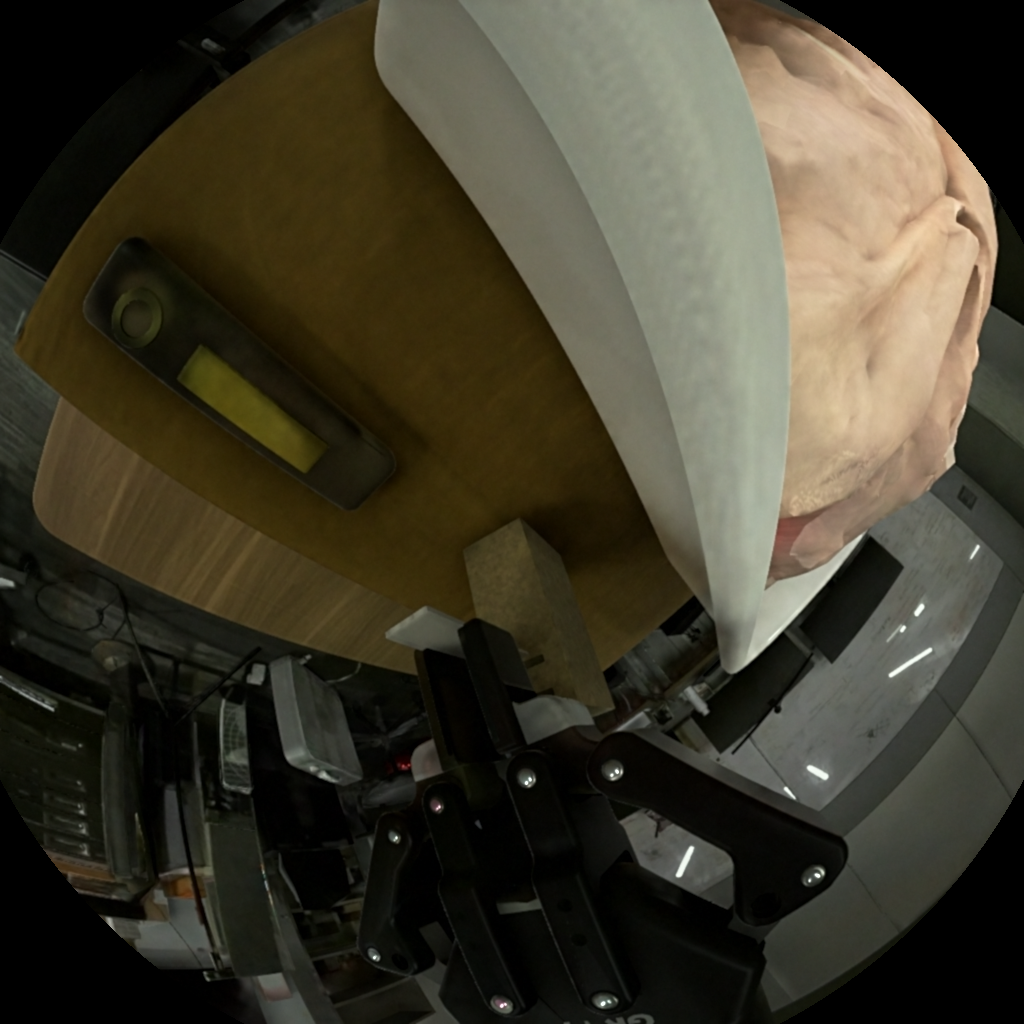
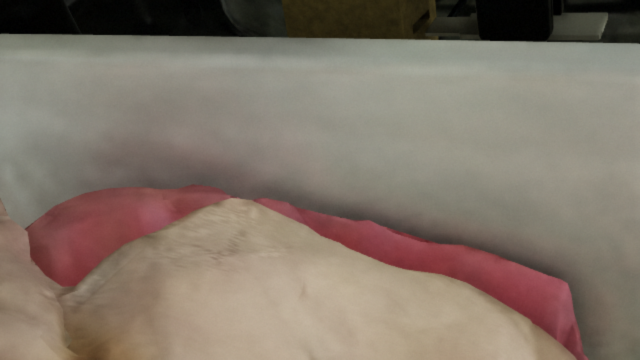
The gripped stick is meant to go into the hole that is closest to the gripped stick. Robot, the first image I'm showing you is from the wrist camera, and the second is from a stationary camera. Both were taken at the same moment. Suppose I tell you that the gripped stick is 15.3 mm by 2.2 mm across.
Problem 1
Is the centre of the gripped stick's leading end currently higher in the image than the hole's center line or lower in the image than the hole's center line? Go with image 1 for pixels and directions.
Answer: Higher
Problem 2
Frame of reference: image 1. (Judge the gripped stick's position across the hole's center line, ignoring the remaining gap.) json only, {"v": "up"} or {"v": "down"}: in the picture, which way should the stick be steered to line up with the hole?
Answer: {"v": "down"}
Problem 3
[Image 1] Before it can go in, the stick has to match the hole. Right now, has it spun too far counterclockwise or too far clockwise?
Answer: counterclockwise
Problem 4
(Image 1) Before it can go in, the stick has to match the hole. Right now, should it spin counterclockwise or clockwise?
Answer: clockwise
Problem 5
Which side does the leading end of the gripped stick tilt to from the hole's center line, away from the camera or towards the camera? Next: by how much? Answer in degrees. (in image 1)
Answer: 0°
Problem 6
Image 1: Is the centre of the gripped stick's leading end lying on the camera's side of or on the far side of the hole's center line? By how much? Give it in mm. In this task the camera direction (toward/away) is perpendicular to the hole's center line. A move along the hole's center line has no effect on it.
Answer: Far side, 2.8 mm
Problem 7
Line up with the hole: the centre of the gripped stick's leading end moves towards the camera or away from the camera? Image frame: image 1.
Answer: Towards
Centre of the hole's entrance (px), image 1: x=524, y=665
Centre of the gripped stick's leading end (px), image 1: x=515, y=660
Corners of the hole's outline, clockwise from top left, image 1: x=504, y=669, x=542, y=653, x=545, y=661, x=506, y=677
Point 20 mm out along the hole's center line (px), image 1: x=494, y=656
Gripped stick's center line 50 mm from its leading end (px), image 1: x=420, y=627
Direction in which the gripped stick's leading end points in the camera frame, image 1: [0.50, 0.46, 0.73]
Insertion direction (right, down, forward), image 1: [0.50, 0.46, 0.73]
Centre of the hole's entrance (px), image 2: x=421, y=21
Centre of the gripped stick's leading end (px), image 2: x=430, y=26
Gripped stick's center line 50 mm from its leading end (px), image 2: x=584, y=26
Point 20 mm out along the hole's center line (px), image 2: x=479, y=21
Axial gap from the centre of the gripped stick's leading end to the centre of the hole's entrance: 2.3 mm
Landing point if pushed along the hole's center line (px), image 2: x=423, y=26
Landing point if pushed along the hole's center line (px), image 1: x=518, y=662
